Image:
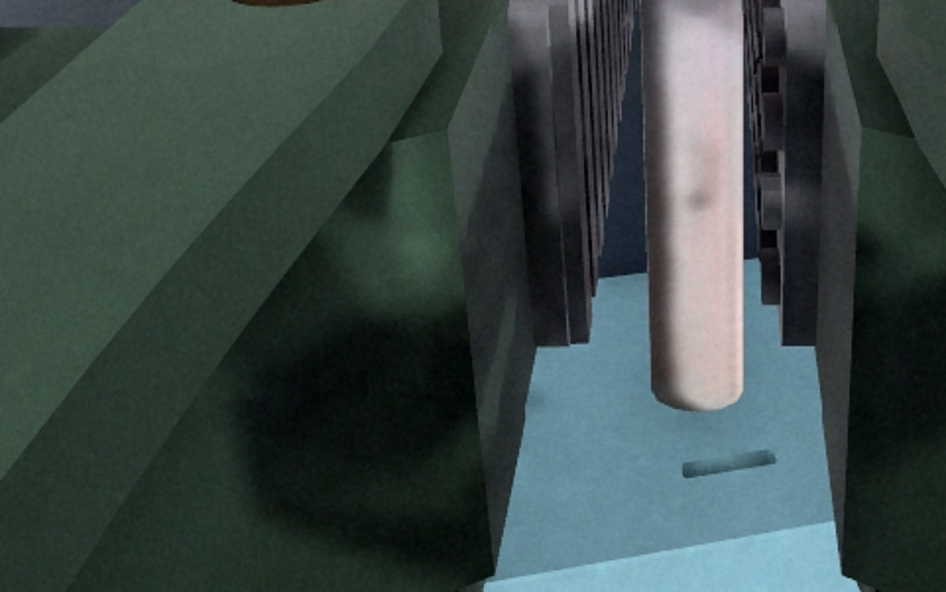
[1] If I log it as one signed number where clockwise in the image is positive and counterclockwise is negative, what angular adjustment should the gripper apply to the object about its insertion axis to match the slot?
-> -14°
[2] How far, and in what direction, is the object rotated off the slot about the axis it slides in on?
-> 14 degrees clockwise
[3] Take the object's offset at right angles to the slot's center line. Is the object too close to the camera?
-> Yes.
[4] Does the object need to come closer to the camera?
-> No.
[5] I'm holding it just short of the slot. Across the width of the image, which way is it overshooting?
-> To the left.
